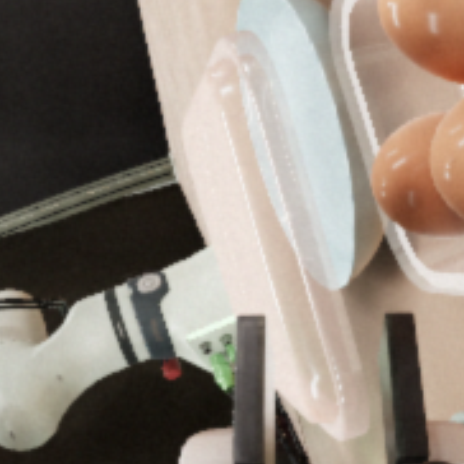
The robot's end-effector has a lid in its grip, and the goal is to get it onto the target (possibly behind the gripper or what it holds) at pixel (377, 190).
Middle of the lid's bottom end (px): (272, 237)
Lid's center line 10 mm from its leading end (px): (239, 247)

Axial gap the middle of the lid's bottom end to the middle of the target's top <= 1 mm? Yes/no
No
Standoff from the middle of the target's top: 34 mm
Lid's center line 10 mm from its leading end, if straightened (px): (239, 248)
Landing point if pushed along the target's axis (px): (380, 204)

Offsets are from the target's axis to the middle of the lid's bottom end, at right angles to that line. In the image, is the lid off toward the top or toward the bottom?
Bottom

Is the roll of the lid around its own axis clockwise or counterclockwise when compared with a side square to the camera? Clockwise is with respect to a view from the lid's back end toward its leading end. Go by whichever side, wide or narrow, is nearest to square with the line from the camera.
Clockwise

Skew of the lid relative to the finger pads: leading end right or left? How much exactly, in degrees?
68.3° right

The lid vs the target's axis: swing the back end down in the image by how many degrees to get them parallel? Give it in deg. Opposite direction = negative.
0.5

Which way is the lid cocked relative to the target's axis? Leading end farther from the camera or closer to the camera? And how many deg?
0.7° farther
